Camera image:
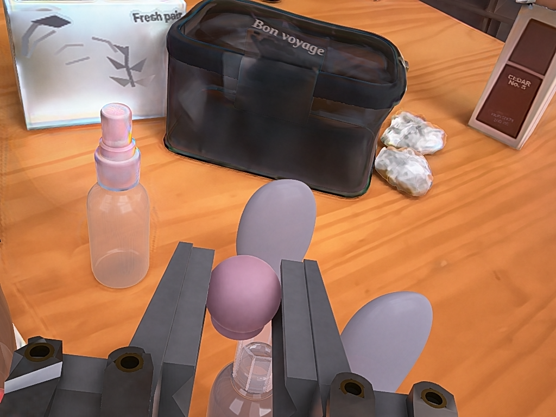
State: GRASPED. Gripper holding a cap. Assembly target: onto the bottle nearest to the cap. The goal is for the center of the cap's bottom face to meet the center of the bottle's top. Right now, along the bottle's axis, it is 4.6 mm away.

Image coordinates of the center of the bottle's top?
(264, 338)
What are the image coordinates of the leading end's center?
(238, 317)
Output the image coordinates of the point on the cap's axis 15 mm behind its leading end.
(243, 289)
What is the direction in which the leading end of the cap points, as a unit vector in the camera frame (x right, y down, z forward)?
[-0.17, 0.74, 0.65]
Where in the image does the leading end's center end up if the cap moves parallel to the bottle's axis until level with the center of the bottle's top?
(236, 325)
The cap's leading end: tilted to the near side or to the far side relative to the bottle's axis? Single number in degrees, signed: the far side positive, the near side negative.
+1
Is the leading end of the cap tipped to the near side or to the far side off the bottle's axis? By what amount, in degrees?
far side, 1°
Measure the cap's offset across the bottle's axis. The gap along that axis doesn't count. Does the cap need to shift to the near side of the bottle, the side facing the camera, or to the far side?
near
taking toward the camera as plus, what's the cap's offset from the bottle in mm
-2.9 mm
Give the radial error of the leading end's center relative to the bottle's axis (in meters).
0.0109 m
